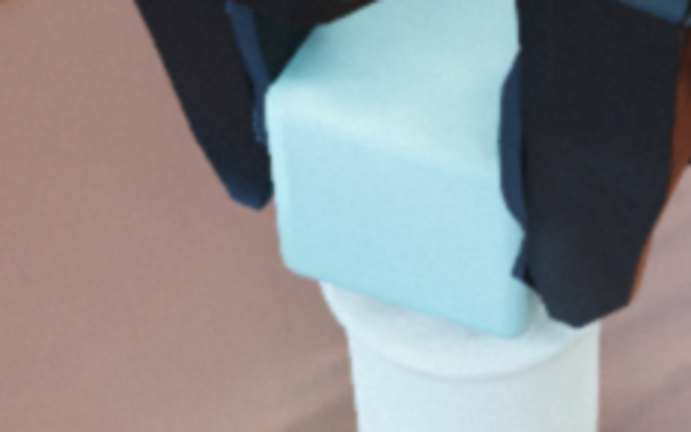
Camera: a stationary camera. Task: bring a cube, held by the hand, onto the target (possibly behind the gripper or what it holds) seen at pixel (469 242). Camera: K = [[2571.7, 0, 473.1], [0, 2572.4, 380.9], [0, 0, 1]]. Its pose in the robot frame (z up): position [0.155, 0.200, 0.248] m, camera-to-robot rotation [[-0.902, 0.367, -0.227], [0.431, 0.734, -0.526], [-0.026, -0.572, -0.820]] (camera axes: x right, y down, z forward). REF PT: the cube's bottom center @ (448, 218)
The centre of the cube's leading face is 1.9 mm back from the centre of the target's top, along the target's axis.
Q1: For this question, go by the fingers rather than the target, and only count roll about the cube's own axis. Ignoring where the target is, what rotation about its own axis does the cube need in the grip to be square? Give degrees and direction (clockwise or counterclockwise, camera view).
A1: 6° clockwise
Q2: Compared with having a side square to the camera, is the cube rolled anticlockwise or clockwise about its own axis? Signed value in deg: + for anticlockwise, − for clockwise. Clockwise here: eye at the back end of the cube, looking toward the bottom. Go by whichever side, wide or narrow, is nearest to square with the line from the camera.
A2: -24
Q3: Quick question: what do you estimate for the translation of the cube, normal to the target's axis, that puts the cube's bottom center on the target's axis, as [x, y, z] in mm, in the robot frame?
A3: [-1.1, 2.2, 0.0]
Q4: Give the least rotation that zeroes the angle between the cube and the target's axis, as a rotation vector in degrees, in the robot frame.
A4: [0, 1, 0]
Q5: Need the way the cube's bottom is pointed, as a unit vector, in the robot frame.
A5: [0.02, 0.00, -1.00]
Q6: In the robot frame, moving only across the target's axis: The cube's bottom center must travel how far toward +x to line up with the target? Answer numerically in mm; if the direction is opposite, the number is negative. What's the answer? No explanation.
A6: -1.1
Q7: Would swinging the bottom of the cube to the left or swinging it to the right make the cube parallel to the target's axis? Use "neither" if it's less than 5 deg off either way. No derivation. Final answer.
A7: neither
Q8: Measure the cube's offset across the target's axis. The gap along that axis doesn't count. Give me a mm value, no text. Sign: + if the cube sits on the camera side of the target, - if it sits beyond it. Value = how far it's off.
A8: -1.6
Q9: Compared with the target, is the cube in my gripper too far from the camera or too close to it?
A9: It's too far from the camera.
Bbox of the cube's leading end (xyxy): [276, 92, 615, 354]
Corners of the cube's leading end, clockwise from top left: (381, 92), (615, 162), (522, 354), (276, 275)
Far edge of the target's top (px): (463, 124)
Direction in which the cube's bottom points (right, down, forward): [0.01, 0.58, 0.81]
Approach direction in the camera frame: [0.03, 0.57, 0.82]
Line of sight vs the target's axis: 38 deg
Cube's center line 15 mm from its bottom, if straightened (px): (443, 115)
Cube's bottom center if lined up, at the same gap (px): (469, 230)
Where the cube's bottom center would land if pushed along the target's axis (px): (449, 230)
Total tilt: 1 deg
